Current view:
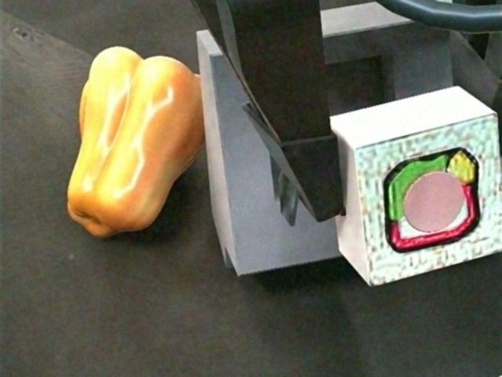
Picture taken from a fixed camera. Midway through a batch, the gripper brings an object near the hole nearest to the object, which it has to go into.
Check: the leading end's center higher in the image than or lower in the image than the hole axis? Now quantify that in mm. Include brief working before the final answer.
Leading end at (398, 169), hole at (332, 128)
Gap along the axis ≈ 56.3 mm
Pushed straight in, it lands at (342, 98)
Its miss has a component of 30.0 px up in the image
Scale that way ≈ 3.25 px/mm
Offset = 30.0 / 3.25 = 9.2 mm
Answer: higher, 9.2 mm

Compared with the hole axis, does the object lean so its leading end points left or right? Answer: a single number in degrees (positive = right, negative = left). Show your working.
Leading end at (398, 169)
20 mm back along its center line: (430, 198)
If it were straight, that would be at (422, 199)
The difference has a component of 8.5 px right
At about 4.0 px/mm, that's 8.5 / 4.0 = 2.1 mm
Its rear end leans asin(2.1 / 20) = 6° that way, so its leading end points left
Answer: -6

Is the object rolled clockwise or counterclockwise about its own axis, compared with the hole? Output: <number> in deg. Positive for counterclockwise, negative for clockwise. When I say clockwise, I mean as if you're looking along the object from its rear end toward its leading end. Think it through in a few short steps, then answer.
Across its leading end, its midline runs from (330, 186) to (464, 152)
Matched to the hole, that would run from (330, 184) to (464, 153)
So it's rolled about 1° counterclockwise
Answer: +1

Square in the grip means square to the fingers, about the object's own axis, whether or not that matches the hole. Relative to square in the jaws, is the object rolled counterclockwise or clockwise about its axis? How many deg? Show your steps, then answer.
Across its leading end, its midline runs from (330, 186) to (464, 152)
Square in the fingers, that would run from (330, 188) to (464, 150)
So it's rolled about 2° clockwise
Answer: clockwise, 2°

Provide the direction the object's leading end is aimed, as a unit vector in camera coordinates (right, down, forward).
[-0.29, -0.37, 0.88]

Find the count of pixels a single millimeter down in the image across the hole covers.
3.2

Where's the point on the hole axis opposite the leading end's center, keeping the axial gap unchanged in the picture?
(386, 203)
